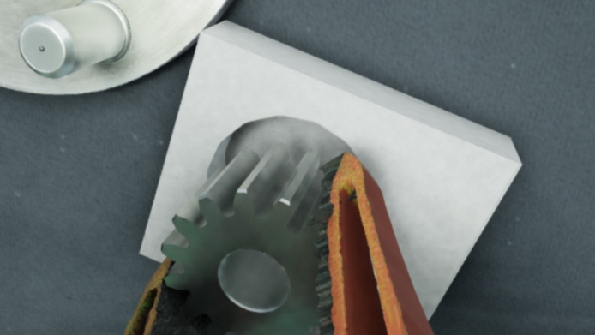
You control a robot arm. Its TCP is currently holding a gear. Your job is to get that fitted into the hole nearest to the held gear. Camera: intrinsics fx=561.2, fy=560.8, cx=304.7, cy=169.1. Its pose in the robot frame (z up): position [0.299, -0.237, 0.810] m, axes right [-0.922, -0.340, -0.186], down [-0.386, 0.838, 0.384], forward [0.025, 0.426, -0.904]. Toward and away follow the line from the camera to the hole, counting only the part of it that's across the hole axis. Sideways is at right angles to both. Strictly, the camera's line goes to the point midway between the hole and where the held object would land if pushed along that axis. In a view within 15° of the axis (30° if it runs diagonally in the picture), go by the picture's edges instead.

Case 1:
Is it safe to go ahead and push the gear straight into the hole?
No. Tilt the gear's rear end 2° right and 3° toward the camera, pivoting on its leading end. Move the gear 2.7 mm left and 2.4 mm toward the camera. Then guide it straight in.
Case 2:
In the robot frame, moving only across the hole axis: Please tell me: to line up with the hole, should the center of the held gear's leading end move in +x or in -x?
+x
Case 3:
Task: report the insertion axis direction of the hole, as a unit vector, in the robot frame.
[0.00, 0.00, -1.00]
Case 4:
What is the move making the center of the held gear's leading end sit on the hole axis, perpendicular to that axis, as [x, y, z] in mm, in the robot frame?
[2.6, -2.6, 0.0]
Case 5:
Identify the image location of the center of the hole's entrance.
[286, 196]
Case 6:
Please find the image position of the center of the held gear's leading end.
[286, 221]
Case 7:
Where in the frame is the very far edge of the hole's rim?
[256, 259]
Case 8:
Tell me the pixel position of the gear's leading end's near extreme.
[320, 151]
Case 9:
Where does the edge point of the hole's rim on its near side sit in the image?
[320, 124]
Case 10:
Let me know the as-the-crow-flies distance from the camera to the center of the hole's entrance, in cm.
14.5 cm
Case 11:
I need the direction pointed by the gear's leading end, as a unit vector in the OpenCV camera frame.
[0.24, -0.41, 0.88]
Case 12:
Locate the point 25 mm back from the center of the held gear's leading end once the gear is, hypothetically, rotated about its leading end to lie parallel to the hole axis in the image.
[260, 277]
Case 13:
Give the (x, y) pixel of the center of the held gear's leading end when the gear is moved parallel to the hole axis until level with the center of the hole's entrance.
[292, 208]
